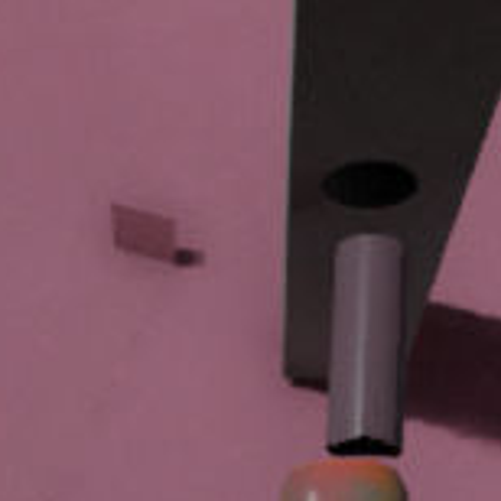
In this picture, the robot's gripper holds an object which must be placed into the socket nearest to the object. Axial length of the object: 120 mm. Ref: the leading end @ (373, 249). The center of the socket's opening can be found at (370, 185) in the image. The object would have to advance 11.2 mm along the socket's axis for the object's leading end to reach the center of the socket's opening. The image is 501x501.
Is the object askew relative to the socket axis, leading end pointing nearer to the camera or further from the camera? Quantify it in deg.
1° nearer
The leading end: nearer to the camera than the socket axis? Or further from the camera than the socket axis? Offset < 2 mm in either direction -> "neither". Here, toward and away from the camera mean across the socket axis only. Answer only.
Nearer
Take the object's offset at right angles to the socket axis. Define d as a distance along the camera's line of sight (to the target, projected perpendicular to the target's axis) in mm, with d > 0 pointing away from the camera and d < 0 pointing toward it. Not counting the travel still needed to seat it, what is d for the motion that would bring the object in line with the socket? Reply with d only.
3
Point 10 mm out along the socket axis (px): (371, 251)
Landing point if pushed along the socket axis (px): (370, 174)
